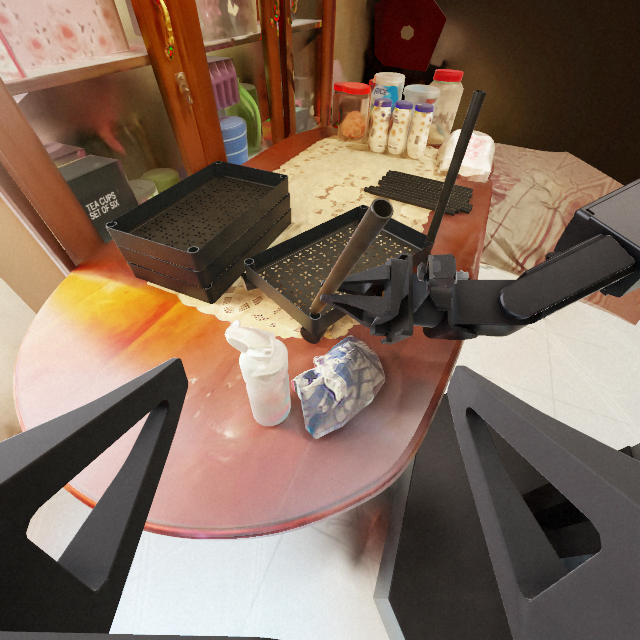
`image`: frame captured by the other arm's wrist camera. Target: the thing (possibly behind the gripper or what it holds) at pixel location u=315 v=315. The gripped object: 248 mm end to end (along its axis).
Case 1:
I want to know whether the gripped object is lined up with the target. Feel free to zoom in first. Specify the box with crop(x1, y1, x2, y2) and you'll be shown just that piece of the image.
crop(270, 270, 370, 370)
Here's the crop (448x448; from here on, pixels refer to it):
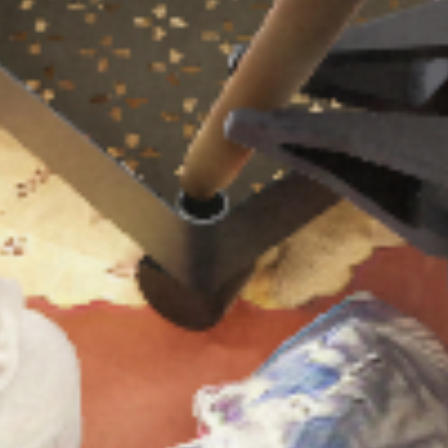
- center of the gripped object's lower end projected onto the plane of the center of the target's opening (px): [200, 187]
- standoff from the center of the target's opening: 3.6 mm
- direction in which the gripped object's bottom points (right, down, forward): [-0.21, 0.25, 0.95]
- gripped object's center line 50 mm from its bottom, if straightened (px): [201, 64]
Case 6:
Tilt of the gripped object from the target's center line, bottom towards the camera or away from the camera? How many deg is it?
away, 27°
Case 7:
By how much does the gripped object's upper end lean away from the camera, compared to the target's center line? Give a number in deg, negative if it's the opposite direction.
-27
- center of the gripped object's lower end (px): [200, 180]
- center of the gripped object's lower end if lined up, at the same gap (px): [202, 195]
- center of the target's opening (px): [202, 203]
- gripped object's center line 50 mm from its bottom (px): [232, 131]
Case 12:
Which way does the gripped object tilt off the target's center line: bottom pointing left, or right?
left
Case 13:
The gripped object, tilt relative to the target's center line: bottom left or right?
left
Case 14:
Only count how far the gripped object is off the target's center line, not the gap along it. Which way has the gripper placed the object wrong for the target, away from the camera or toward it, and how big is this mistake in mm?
Away from the camera, 7.0 mm.
